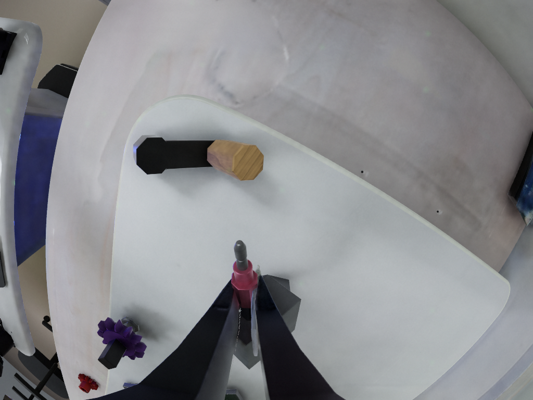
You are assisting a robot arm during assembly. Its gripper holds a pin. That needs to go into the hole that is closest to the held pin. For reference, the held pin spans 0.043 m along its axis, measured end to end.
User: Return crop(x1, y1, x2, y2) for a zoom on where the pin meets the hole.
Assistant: crop(190, 220, 310, 340)
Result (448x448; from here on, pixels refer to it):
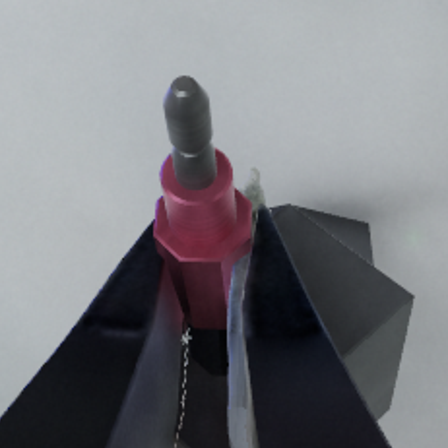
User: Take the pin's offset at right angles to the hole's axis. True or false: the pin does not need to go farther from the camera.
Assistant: True
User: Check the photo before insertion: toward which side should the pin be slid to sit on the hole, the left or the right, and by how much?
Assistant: The right, 2.2 mm
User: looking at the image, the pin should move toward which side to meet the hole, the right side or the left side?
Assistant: the right side
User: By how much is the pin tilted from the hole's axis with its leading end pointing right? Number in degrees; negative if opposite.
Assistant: 2
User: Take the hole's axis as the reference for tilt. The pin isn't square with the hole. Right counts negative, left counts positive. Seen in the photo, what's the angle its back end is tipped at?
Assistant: 2°
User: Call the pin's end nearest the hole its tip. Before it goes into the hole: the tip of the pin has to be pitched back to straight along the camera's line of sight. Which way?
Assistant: Toward the lens
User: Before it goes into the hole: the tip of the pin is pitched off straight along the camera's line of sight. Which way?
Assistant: Away from the lens
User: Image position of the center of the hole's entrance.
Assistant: (234, 333)
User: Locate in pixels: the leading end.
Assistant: (213, 291)
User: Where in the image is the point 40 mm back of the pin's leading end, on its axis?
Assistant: (186, 105)
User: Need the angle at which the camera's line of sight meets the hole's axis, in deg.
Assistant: 32 deg
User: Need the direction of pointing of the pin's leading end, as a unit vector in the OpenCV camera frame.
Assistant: [0.00, 0.72, 0.70]
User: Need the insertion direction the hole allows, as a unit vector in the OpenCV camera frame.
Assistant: [-0.02, 0.84, 0.54]
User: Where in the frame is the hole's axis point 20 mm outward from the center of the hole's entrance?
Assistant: (229, 236)
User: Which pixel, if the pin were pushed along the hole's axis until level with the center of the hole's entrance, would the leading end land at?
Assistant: (215, 318)
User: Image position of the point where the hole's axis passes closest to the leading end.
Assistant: (233, 307)
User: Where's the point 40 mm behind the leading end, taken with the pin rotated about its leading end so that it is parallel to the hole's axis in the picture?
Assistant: (197, 39)
